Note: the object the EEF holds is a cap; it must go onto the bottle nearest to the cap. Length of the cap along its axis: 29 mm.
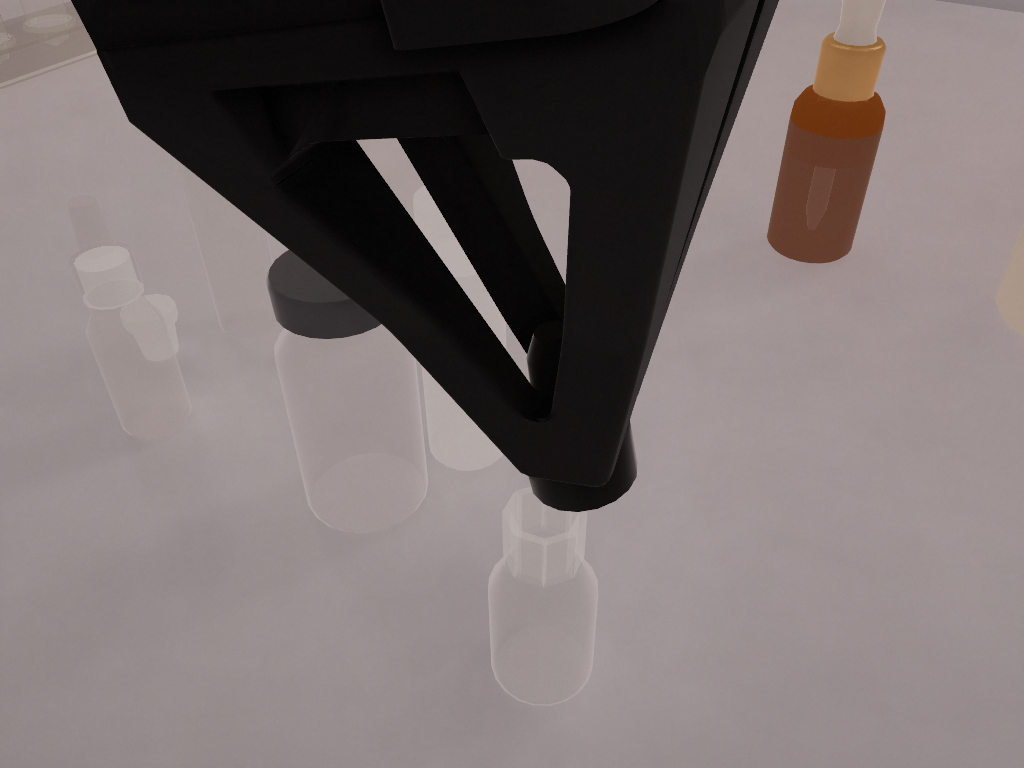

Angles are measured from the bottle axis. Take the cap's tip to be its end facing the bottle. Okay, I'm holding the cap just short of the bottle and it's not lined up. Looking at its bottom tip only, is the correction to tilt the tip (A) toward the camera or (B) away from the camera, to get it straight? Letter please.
B

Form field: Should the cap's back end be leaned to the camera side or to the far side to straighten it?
The back end should be leaned 3.0° to the camera side.

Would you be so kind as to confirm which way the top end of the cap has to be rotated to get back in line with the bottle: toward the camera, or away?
Toward

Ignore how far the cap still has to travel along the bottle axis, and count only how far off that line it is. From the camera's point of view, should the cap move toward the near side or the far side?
Toward the near side.

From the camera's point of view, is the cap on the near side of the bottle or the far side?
The far side.

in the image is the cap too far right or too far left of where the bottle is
too far right

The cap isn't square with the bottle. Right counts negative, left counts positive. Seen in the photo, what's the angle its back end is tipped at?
11.3°
